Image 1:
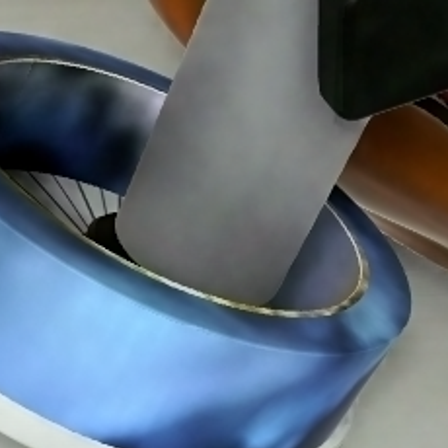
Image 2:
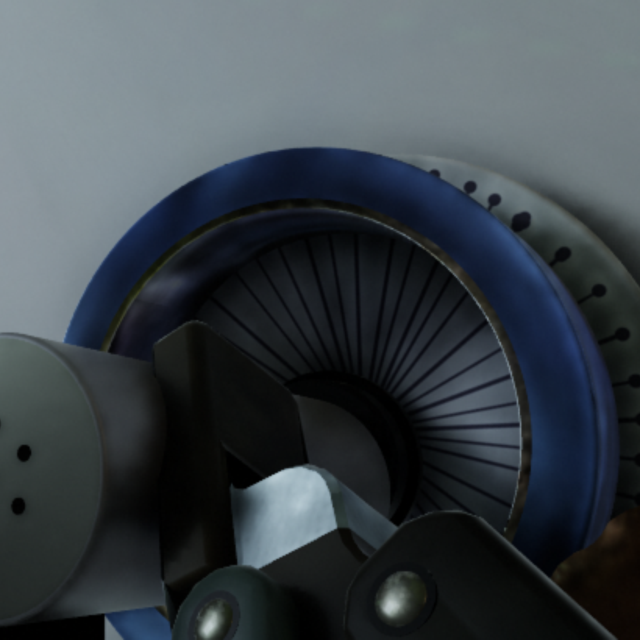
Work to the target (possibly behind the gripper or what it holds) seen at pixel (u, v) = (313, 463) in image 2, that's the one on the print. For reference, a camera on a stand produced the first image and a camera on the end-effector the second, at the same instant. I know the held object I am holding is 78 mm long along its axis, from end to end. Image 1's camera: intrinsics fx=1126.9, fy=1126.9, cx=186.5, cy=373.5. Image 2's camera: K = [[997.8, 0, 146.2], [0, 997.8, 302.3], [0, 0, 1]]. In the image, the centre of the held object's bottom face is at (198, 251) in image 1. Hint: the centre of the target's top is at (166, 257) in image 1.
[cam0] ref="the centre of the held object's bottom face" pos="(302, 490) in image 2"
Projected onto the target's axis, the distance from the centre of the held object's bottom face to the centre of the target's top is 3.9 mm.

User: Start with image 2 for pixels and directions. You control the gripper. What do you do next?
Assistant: Tilt the held object's tail end 3.7° toward the bottom of the picture and 2.5° to the near side, pivoting on its leading end. Shift the held object 4.4 mm toward the top of the picture and 1.1 mm to the near side. Then slide it straight on.
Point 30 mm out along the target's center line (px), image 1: (242, 111)
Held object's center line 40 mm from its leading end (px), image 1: (294, 47)
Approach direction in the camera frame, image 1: [-0.43, 0.75, 0.50]
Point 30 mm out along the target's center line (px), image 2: (238, 467)
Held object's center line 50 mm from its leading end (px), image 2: (136, 482)
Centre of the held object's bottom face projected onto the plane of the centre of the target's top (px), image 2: (310, 489)
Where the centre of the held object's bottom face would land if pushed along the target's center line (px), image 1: (188, 268)
